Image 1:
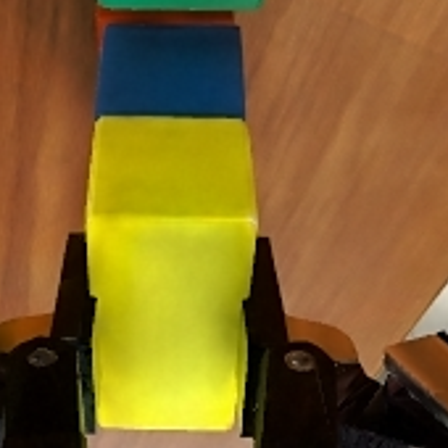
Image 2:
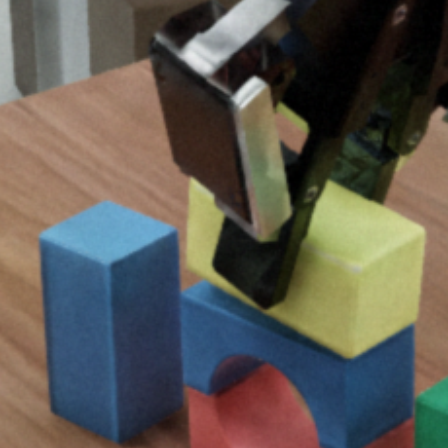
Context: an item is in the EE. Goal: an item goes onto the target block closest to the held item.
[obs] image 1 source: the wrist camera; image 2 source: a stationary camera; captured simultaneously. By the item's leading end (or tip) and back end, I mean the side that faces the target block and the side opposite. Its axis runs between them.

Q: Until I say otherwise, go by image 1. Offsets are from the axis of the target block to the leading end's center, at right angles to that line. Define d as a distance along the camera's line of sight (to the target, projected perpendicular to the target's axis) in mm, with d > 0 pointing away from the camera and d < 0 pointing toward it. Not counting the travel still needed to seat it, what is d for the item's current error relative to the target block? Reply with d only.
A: -1.8

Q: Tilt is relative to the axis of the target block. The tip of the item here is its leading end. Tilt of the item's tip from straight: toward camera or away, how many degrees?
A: Away, 6°

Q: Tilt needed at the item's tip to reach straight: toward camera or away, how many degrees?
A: Toward, 6°

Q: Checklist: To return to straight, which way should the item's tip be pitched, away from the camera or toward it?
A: The tip should be pitched 6° toward the camera.
